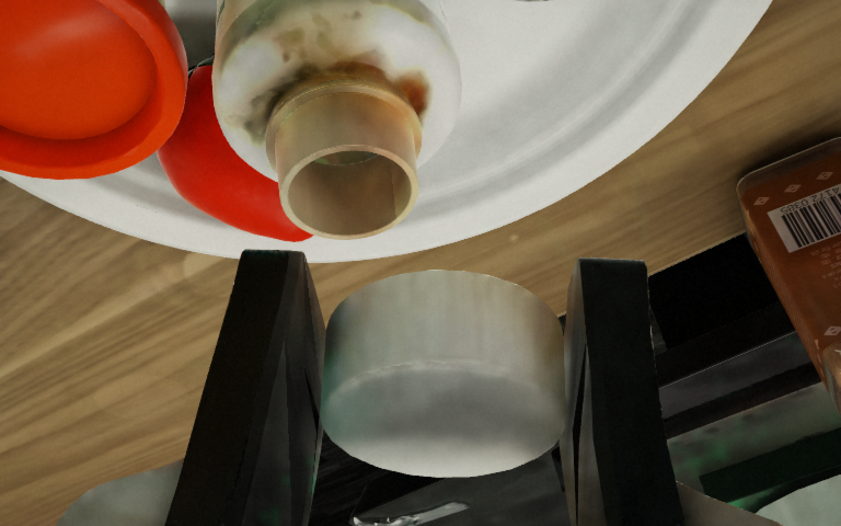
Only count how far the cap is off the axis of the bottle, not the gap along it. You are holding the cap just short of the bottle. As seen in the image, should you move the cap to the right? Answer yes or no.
No
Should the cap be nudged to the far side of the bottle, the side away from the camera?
Yes
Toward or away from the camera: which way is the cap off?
Toward the camera
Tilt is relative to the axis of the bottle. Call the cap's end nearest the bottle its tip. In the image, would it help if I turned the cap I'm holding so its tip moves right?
No
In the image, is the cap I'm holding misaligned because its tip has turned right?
Yes
